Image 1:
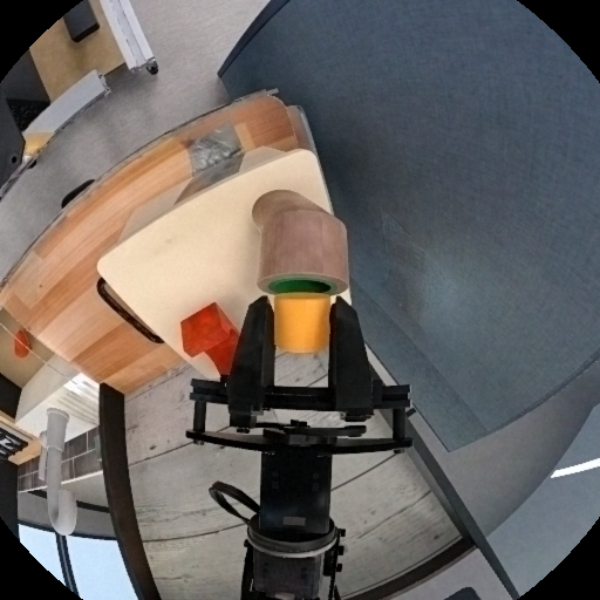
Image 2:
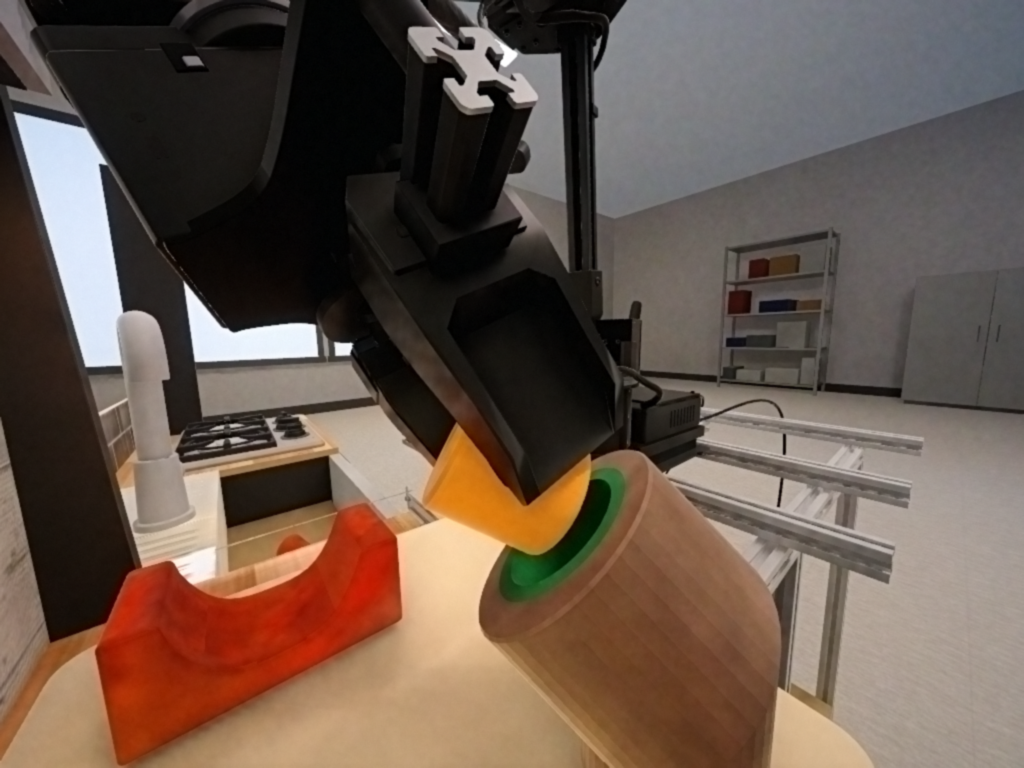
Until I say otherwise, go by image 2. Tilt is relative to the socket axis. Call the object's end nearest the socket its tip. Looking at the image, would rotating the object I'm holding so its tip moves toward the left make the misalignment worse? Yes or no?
No
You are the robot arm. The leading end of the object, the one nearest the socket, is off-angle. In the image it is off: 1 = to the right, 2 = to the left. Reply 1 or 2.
1
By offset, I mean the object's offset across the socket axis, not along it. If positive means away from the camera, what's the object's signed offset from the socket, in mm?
+1.7 mm
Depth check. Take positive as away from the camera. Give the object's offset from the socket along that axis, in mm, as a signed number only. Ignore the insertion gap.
+1.7
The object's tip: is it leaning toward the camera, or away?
away
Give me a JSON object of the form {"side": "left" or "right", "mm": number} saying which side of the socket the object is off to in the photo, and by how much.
{"side": "right", "mm": 4.5}
